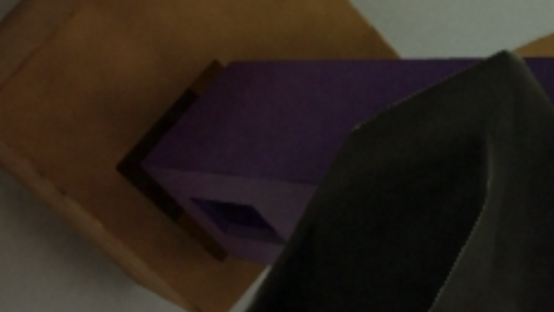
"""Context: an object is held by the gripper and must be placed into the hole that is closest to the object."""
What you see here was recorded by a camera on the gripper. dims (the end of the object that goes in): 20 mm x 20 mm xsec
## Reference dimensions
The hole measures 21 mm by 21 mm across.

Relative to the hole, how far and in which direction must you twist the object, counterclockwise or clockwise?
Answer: Twist it 1.5° counterclockwise.

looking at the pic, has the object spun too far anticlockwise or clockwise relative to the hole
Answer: clockwise

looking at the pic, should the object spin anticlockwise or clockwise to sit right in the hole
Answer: anticlockwise

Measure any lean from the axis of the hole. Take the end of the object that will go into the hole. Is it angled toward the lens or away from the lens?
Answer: Toward the lens

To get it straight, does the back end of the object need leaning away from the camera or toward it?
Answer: Toward the camera

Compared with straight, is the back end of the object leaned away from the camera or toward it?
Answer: Away from the camera

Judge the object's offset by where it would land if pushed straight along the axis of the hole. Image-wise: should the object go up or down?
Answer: Down

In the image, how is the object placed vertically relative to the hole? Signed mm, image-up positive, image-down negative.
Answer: +0.6 mm

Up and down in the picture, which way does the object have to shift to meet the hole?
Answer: Down

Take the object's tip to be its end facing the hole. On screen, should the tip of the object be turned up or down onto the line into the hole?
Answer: up

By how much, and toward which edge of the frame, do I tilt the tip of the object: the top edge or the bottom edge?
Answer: 4.1° toward the top edge
